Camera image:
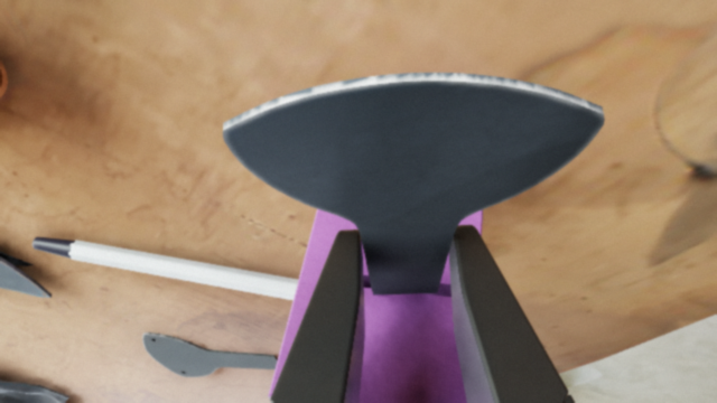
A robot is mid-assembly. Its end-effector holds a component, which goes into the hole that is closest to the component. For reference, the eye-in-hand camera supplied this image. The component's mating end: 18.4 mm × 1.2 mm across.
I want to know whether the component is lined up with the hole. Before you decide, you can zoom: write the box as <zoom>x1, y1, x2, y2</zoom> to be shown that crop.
<zoom>140, 0, 530, 390</zoom>
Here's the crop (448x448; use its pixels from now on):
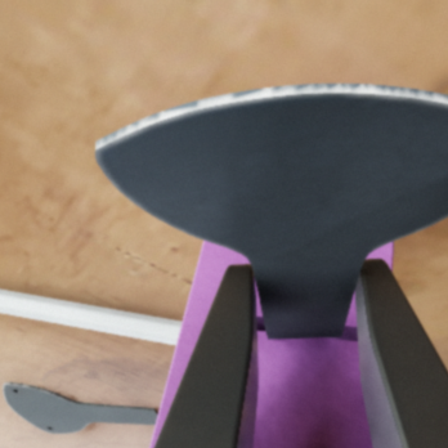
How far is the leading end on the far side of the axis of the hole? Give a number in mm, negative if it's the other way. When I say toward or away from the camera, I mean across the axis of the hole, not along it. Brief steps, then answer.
Leading end at [304, 335], hole at [306, 328]
Gap along the axis ≈ 0.2 mm
Pushed straight in, it lands at [304, 335]
Its miss has a component of 7.0 px to the near side
Scale that way ≈ 4.57 px/mm
Offset = 7.0 / 4.57 = 1.5 mm
Final answer: -1.5
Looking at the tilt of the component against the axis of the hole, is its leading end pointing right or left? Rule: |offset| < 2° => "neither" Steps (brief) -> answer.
Leading end at [304, 335]
50 mm back along its center line: [309, 203]
If it were straight, that would be at [303, 138]
The difference has a component of 5.5 px right
At about 7.67 px/mm, that's 5.5 / 7.67 = 0.7 mm
Its back end leans asin(0.7 / 50) = 1° that way, so its leading end points left
Final answer: neither
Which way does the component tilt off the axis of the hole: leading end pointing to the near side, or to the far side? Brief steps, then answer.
If it were straight, the component would be seen about 32° from end-on
It's seen about 19° from end-on
Its back end leans 32 - 19 = 13° to the near side, so its leading end points to the far side
Final answer: far side
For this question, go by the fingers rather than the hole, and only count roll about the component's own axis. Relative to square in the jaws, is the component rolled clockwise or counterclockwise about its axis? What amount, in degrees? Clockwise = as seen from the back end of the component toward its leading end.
0°
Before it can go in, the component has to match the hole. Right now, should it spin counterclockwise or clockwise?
clockwise
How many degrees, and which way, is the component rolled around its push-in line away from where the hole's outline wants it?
9° counterclockwise.
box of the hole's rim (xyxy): [252, 316, 361, 341]
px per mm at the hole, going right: 5.3
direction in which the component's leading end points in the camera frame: [0.05, 0.46, 0.89]
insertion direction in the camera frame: [0.06, 0.64, 0.77]
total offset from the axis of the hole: 1.6 mm
